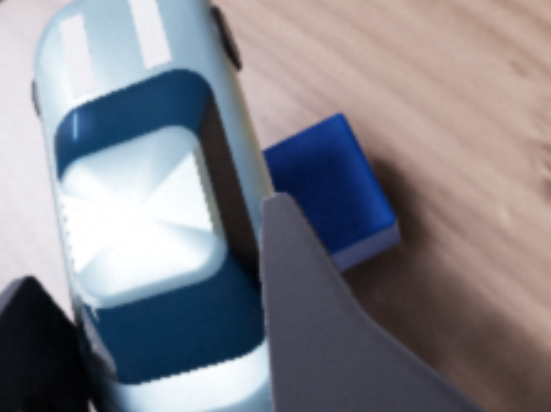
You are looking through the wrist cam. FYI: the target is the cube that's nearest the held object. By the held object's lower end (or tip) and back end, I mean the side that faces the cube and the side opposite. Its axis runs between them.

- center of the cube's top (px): [310, 193]
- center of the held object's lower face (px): [176, 204]
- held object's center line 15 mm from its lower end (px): [140, 176]
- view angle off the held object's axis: 24.3°
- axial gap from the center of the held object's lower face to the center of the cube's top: 34 mm
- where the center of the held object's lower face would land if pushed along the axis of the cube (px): [232, 241]
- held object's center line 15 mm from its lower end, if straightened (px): [140, 181]

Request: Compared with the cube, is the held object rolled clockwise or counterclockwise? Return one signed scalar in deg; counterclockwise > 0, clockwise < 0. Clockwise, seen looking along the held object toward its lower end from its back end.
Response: -6.7

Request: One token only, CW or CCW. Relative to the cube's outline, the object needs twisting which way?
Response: CCW

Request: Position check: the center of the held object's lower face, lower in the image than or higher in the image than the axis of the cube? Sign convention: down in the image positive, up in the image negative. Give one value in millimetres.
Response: 8

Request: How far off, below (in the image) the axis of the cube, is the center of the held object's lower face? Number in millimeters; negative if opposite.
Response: 8

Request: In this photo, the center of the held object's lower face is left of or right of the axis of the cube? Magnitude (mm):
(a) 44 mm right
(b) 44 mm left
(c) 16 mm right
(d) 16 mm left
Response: d

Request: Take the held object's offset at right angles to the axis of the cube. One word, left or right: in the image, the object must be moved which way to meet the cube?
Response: right

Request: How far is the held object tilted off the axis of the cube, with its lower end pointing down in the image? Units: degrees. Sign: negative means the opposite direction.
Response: 2.4

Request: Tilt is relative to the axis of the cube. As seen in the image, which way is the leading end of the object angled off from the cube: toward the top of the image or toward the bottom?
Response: bottom
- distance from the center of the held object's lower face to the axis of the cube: 17 mm
